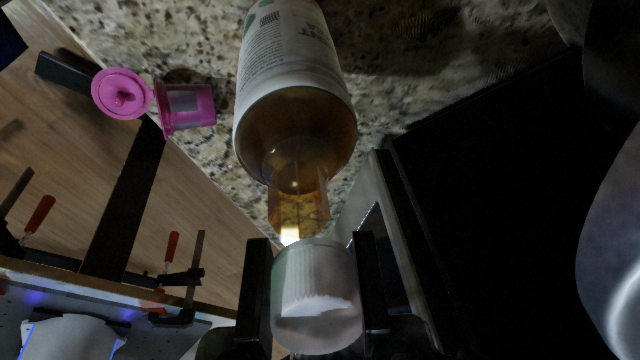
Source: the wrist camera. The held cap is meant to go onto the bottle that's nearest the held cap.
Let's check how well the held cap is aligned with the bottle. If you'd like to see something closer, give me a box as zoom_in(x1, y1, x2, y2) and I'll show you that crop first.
zoom_in(170, 90, 440, 360)
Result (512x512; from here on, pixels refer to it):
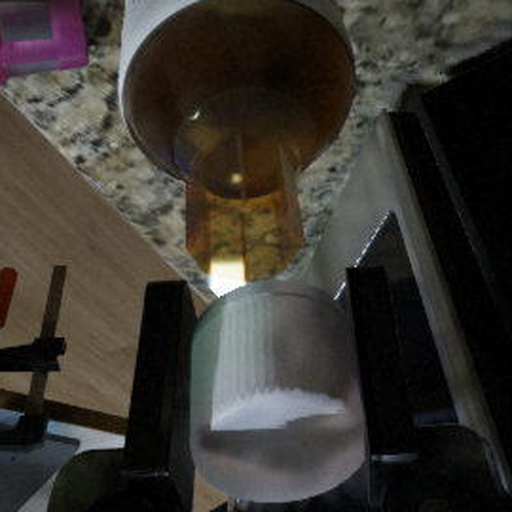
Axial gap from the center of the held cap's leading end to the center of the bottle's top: 25 mm
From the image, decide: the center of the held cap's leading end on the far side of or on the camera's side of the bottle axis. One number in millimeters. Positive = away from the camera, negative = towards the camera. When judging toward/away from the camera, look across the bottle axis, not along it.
-1
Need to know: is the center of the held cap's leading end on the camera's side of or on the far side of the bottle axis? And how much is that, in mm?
Camera's side, 1 mm
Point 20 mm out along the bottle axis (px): (252, 322)
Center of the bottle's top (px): (245, 245)
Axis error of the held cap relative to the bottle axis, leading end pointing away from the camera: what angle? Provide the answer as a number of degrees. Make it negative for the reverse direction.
8
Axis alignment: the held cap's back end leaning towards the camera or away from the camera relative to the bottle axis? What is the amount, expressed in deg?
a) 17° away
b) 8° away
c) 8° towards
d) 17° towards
c
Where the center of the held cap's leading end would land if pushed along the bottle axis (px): (260, 241)
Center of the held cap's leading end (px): (271, 338)
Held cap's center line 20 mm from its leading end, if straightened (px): (282, 438)
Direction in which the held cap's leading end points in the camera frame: [-0.10, -0.57, 0.82]
